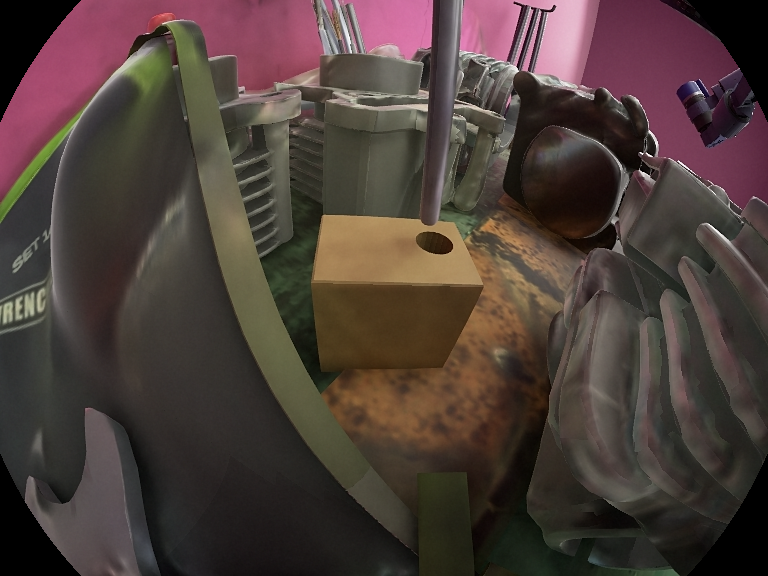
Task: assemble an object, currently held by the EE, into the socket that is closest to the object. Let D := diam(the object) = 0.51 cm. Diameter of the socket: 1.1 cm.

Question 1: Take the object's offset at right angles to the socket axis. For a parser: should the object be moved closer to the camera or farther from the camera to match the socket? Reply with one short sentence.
It should be moved farther from the camera.

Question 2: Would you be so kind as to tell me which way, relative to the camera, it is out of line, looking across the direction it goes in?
Toward the camera

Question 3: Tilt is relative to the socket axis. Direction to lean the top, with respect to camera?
Away from the camera.

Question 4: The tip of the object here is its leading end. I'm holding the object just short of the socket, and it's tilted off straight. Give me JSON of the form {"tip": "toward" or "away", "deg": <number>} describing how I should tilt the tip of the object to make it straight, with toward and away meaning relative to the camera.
{"tip": "toward", "deg": 13}

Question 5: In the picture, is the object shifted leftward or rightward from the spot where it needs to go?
It's shifted leftward.

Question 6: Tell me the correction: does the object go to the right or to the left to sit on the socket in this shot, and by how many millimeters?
To the right, 3.0 millimeters

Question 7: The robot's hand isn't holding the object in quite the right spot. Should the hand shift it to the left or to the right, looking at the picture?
It should shift it to the right.

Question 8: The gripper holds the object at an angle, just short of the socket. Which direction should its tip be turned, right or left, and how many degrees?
Left, 4 degrees

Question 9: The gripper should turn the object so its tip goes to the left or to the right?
So the tip goes to the left.

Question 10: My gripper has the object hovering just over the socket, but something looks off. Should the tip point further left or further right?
Further left.
